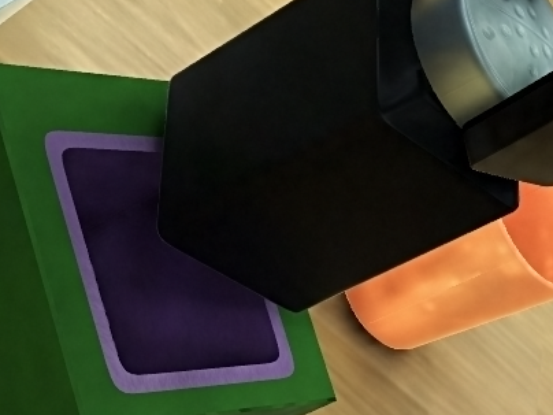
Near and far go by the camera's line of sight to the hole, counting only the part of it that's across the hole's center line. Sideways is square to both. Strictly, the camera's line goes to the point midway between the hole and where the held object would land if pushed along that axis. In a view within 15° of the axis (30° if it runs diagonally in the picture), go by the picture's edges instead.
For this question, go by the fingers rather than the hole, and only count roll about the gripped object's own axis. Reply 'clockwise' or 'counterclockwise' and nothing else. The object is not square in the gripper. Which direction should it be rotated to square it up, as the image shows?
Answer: counterclockwise
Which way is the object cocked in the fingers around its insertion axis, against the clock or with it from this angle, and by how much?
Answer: With the clock, 17°
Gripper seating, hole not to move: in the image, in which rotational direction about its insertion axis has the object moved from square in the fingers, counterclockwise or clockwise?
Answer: Clockwise
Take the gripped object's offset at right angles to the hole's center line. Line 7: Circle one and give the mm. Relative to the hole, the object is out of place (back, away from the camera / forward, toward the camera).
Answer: Back, away from the camera, 16 mm
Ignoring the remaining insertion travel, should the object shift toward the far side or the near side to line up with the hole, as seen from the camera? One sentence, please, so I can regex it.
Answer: It should shift toward the near side.
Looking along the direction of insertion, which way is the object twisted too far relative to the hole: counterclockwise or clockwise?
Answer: clockwise
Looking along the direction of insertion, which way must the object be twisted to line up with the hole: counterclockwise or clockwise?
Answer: counterclockwise
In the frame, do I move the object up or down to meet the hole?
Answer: down
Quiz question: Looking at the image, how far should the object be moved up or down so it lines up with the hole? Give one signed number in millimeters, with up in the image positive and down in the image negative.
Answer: -4 mm
